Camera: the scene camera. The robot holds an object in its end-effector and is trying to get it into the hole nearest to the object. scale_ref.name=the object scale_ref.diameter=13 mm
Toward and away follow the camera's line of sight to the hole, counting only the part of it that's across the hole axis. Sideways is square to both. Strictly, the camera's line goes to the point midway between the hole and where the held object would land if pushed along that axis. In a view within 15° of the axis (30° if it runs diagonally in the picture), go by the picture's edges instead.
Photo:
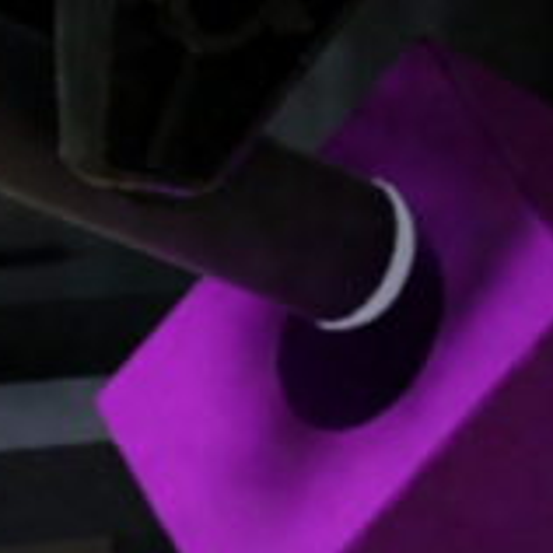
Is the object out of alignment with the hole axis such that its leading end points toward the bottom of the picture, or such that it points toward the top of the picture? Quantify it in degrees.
up, 4 deg
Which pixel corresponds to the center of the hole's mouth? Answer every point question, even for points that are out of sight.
(360, 326)
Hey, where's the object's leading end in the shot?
(373, 263)
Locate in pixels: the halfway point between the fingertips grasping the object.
(61, 143)
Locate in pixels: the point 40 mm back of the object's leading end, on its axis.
(19, 112)
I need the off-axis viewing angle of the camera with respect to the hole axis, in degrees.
48 deg
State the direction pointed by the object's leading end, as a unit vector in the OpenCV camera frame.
[0.70, 0.28, 0.66]
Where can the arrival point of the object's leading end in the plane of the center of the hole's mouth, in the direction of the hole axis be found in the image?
(384, 268)
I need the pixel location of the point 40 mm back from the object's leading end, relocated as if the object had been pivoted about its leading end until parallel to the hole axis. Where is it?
(40, 87)
